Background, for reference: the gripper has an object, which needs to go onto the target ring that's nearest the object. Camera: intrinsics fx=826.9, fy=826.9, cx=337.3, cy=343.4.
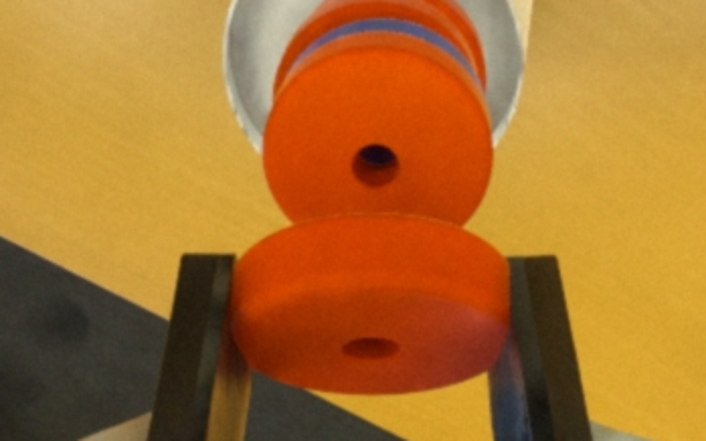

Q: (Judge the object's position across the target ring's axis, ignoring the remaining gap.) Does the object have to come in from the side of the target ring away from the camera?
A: Yes

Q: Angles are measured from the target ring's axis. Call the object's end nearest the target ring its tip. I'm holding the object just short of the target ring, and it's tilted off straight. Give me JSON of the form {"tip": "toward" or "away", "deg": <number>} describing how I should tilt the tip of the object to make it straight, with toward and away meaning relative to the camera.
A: {"tip": "away", "deg": 27}

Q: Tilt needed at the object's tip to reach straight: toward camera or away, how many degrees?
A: Away, 27°

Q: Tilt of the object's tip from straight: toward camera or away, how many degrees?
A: Toward, 27°

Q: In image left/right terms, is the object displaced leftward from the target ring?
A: No

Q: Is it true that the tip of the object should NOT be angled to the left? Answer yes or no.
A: yes

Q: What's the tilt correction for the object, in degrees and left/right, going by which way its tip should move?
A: 6° right
